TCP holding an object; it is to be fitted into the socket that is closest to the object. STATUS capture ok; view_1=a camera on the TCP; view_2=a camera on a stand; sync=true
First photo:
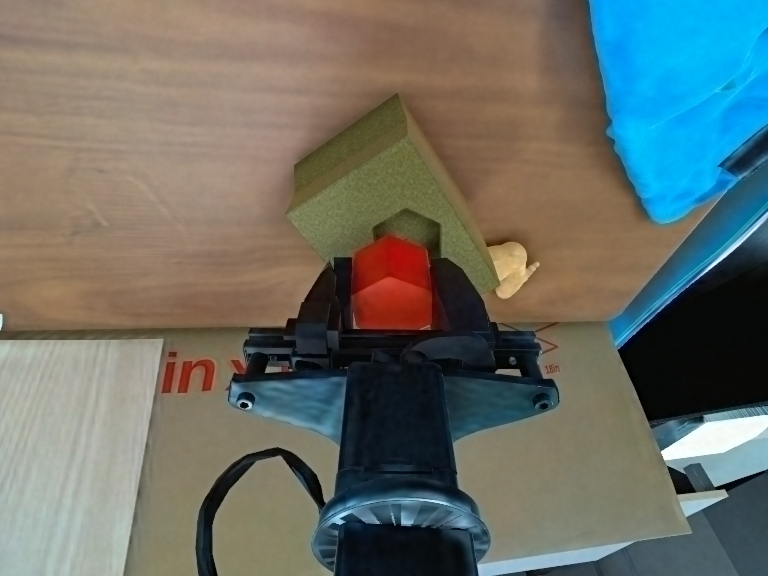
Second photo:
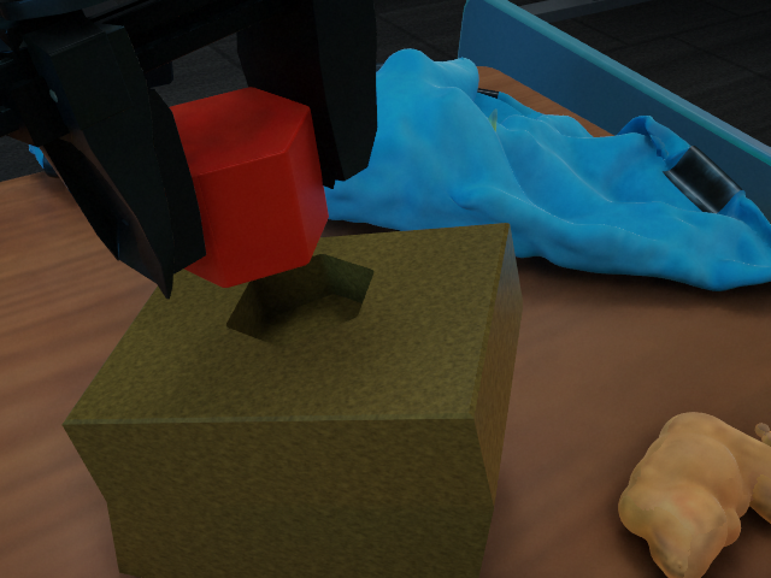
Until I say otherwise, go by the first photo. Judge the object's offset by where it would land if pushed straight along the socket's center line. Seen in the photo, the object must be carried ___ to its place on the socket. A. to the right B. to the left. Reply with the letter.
A
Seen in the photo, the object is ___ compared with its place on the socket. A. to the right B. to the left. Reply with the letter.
B
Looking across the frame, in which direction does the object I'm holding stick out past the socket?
To the left.
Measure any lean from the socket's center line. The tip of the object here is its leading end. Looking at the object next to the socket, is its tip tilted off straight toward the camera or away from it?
Its tip is tilted off toward the camera.
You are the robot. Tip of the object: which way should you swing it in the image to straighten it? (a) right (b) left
a
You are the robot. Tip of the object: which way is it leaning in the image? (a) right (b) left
b
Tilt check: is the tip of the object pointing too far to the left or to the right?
left
